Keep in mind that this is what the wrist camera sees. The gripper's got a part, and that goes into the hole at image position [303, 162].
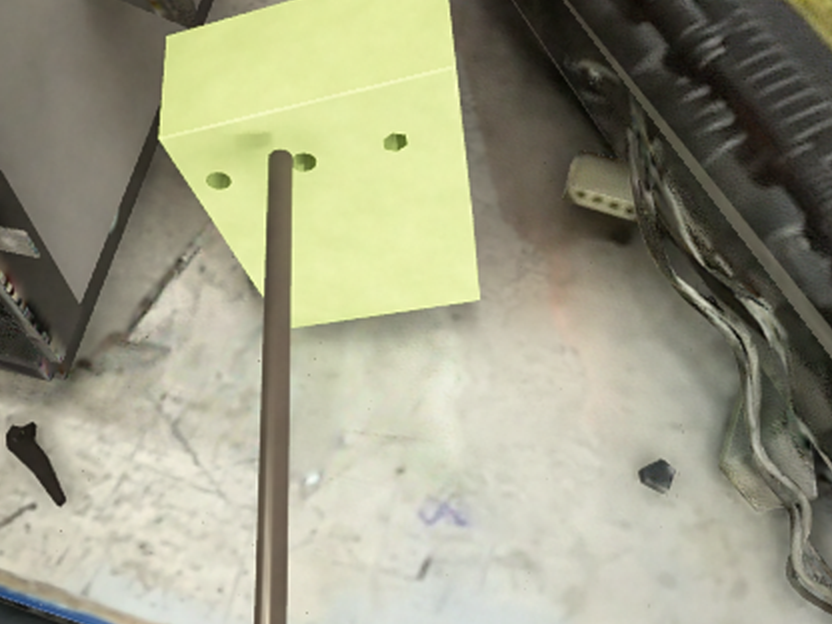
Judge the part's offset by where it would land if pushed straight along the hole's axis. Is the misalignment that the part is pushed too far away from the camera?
No
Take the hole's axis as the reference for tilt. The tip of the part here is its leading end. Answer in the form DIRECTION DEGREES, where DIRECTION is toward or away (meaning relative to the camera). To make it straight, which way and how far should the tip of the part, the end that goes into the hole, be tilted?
toward 4
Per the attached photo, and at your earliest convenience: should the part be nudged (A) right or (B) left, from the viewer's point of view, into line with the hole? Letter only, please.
A
